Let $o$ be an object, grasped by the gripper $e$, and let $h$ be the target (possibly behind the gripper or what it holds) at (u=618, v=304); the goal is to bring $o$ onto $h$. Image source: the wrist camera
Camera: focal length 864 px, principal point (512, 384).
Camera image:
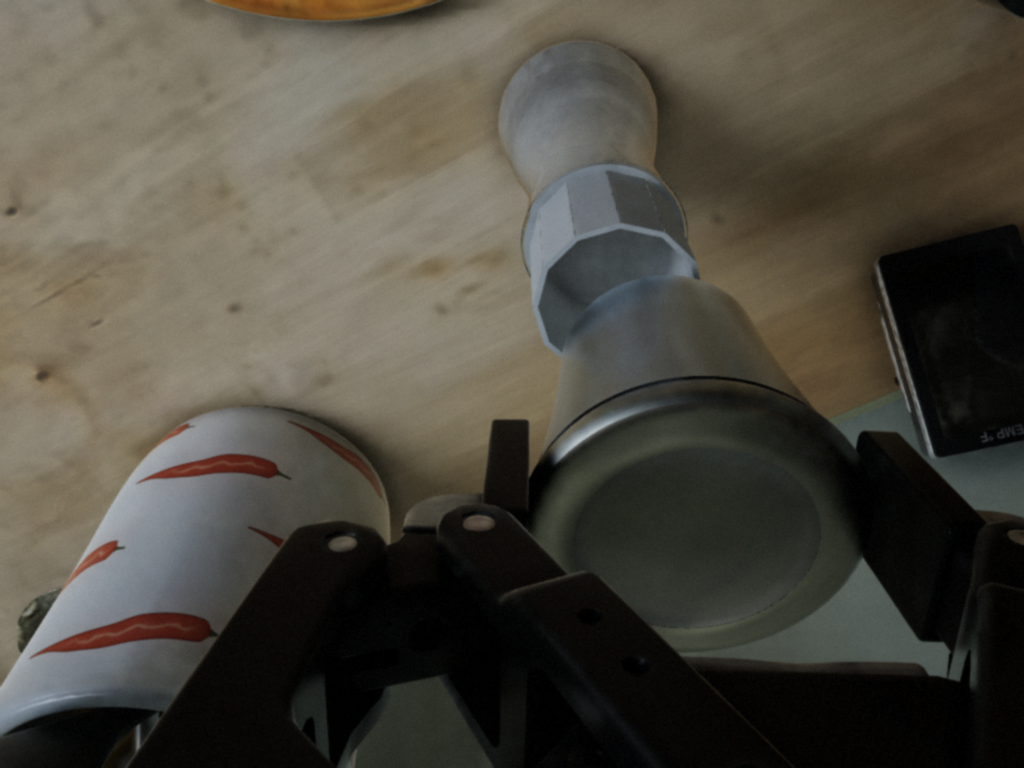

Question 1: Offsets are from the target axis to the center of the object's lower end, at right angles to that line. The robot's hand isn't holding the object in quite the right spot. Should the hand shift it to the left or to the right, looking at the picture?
It should shift it to the left.
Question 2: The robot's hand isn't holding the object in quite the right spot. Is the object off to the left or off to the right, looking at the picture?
It's off to the right.
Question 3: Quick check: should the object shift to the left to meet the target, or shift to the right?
It should shift to the left.
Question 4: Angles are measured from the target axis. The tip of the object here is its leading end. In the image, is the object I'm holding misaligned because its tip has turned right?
Yes
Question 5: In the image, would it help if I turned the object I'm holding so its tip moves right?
No
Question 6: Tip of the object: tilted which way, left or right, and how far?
3° to the right
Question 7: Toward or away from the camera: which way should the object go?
Toward the camera
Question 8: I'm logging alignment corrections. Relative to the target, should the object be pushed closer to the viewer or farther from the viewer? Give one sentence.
It should be pushed closer to the viewer.
